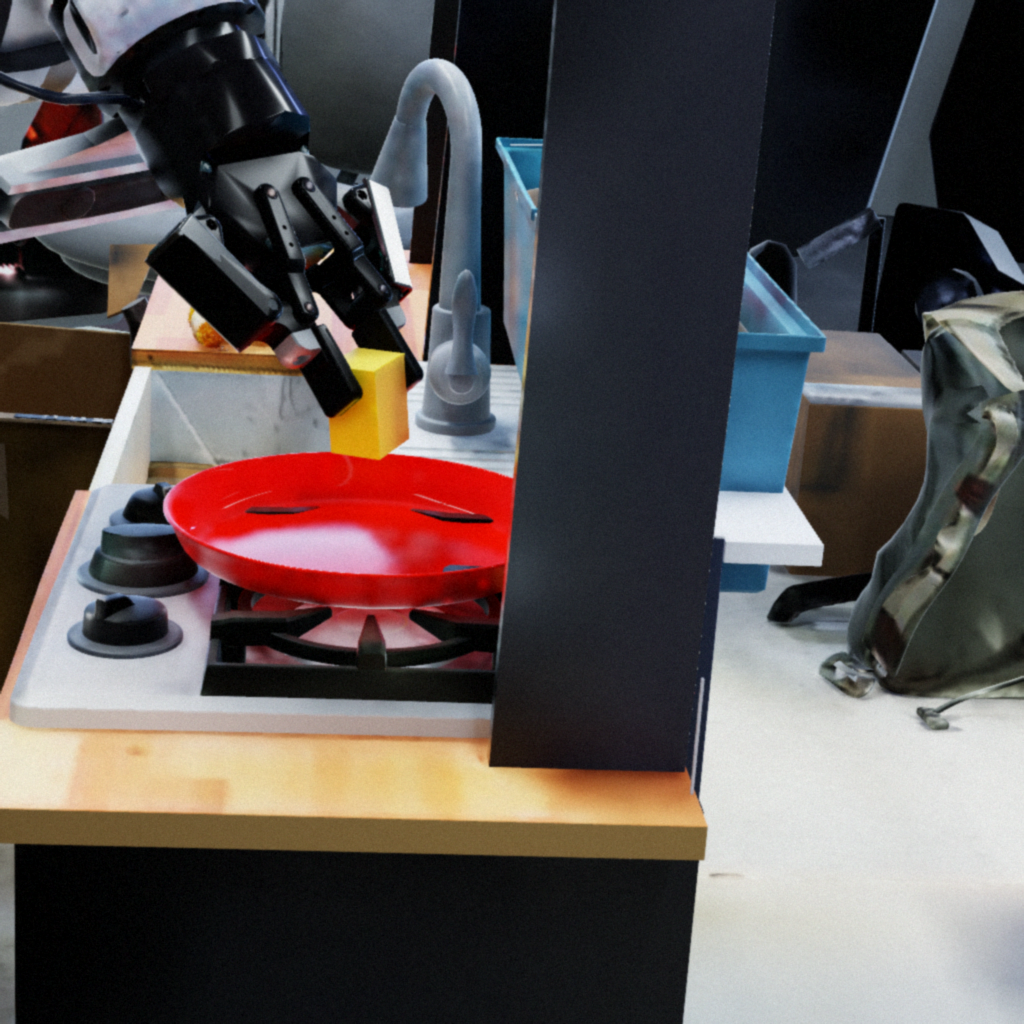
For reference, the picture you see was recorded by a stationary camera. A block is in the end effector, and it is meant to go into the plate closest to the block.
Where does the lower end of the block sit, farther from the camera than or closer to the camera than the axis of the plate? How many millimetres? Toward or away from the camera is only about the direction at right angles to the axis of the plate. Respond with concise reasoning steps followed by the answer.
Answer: Bottom at [370, 446], plate at [366, 508]
Gap along the axis ≈ 30.1 mm
Pushed straight in, it lands at [367, 509]
Its miss has a component of 1.3 px closer to the camera
Scale that way ≈ 0.67 px/mm
Offset = 1.3 / 0.67 = 1.9 mm
So: Closer, 1.9 mm

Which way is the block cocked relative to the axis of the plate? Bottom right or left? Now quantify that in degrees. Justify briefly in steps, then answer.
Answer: Bottom at [370, 446]
30 mm back along its center line: [366, 381]
If it were straight, that would be at [373, 381]
The difference has a component of 7.0 px left
At about 2.24 px/mm, that's 7.0 / 2.24 = 3.1 mm
Its upper end leans asin(3.1 / 30) = 6° that way, so its bottom points right
So: Right, 6°
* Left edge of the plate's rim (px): [168, 499]
